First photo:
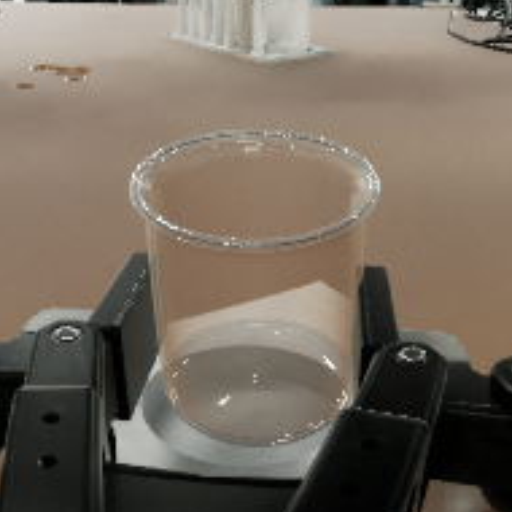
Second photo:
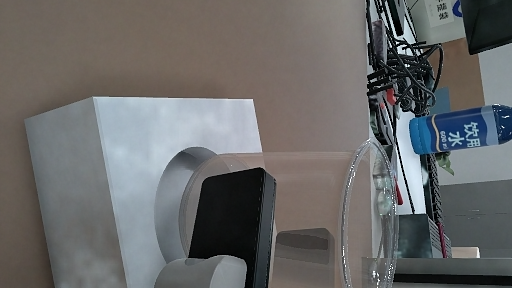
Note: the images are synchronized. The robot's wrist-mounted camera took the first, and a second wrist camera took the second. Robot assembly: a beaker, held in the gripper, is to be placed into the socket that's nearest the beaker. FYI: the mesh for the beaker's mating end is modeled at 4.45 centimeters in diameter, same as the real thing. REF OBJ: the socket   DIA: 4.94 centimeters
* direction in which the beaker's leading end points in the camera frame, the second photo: [-0.83, 0.03, 0.56]
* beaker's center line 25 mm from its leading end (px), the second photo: (274, 219)
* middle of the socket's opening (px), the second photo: (204, 213)
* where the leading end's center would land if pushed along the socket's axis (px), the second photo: (209, 214)
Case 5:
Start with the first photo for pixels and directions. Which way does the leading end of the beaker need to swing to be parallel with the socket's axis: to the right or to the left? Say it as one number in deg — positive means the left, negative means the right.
1
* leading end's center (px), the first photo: (258, 387)
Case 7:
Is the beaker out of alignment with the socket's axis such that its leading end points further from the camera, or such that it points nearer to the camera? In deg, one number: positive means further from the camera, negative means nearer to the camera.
8
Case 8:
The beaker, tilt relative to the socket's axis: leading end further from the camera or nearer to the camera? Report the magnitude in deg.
8 degrees further
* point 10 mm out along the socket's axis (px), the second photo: (226, 211)
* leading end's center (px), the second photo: (216, 214)
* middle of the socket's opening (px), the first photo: (245, 399)
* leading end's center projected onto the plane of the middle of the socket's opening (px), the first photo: (259, 398)
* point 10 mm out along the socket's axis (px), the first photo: (244, 367)
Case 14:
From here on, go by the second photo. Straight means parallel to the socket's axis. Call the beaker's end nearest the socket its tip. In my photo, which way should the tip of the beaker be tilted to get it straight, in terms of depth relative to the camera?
Toward the camera
